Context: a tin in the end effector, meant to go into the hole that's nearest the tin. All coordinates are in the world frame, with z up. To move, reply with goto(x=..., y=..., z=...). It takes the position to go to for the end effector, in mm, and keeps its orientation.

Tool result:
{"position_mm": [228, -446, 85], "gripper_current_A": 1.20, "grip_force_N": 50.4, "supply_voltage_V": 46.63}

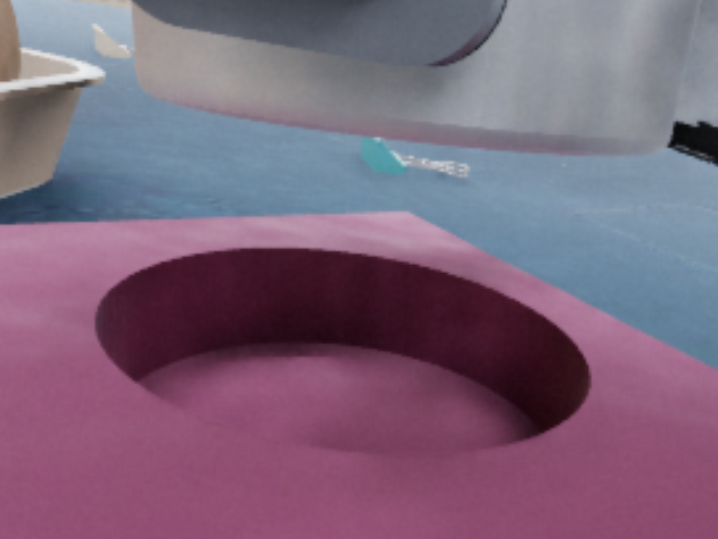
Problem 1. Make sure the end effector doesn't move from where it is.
goto(x=228, y=-446, z=85)
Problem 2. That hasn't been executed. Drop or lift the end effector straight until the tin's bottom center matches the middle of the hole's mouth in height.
goto(x=228, y=-446, z=64)
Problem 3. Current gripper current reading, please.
1.20 A
